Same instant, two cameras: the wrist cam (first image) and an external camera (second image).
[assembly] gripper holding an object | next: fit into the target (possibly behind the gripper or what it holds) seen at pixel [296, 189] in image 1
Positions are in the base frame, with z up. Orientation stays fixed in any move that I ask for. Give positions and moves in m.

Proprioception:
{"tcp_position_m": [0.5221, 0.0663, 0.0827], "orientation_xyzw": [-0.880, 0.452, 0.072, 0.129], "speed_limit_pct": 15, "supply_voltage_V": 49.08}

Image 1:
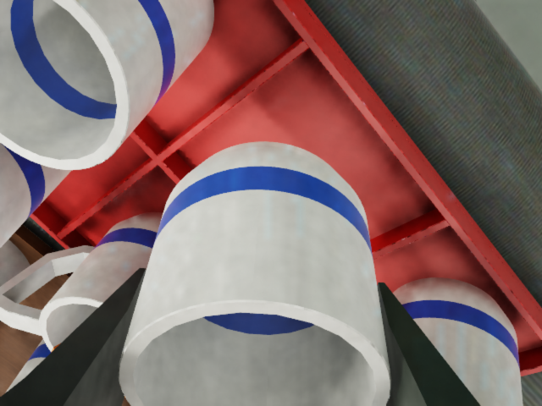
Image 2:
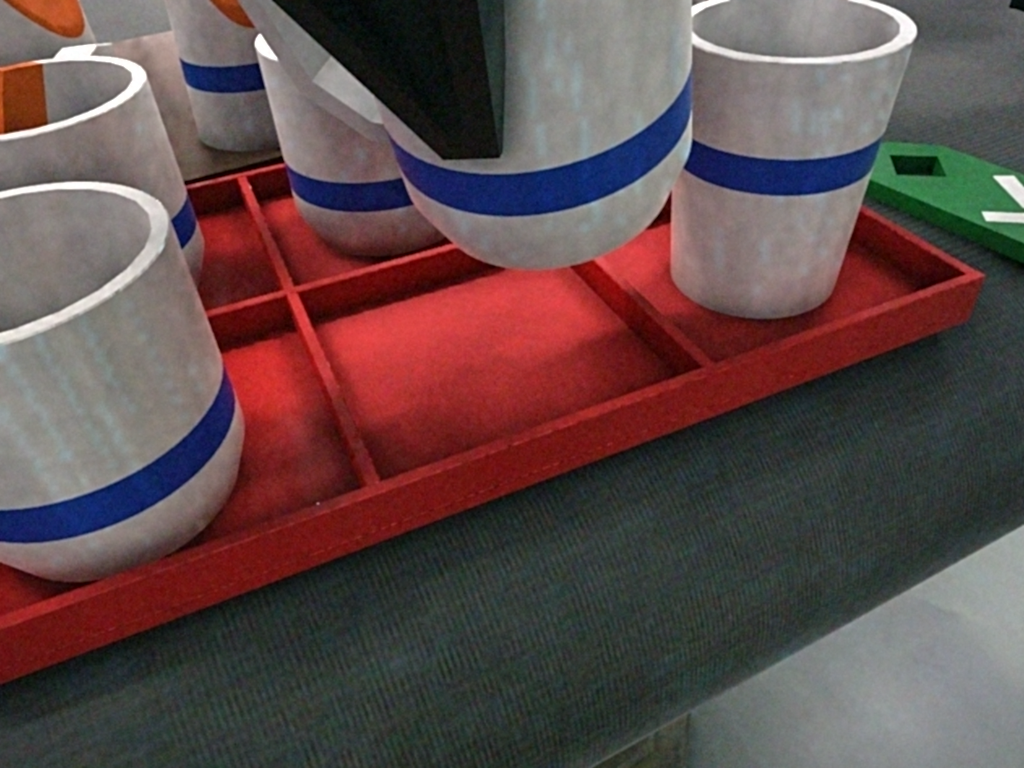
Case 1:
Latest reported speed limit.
15%
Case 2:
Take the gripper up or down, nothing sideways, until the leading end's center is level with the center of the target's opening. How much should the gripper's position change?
[0.0000, 0.0000, -0.0393]
